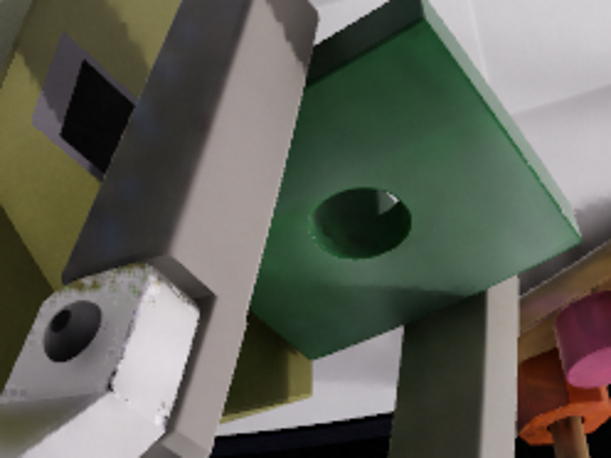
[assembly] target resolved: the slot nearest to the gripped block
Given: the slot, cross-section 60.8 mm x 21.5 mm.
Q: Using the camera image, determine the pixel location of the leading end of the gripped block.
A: [226, 248]

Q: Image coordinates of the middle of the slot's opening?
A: [182, 190]

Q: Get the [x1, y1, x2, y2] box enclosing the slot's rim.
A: [59, 58, 275, 307]

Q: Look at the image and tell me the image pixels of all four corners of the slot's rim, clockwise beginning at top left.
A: [83, 58], [275, 229], [274, 307], [59, 136]

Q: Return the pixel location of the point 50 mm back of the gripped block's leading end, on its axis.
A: [455, 134]

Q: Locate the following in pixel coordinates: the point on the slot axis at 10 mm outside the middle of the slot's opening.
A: [222, 170]

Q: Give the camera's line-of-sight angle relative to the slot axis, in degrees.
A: 58 degrees

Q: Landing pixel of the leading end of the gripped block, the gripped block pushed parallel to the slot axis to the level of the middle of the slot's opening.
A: [218, 251]

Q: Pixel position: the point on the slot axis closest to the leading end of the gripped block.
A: [189, 187]

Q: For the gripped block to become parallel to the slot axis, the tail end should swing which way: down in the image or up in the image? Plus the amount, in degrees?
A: 0 degrees

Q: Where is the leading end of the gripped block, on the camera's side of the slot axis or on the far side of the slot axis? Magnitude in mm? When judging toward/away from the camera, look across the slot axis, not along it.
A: far side, 2.1 mm

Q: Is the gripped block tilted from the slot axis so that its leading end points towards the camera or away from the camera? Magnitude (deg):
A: towards, 1 degree

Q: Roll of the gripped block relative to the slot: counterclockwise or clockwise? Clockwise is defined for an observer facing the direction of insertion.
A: clockwise

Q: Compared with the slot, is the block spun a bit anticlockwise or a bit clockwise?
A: clockwise
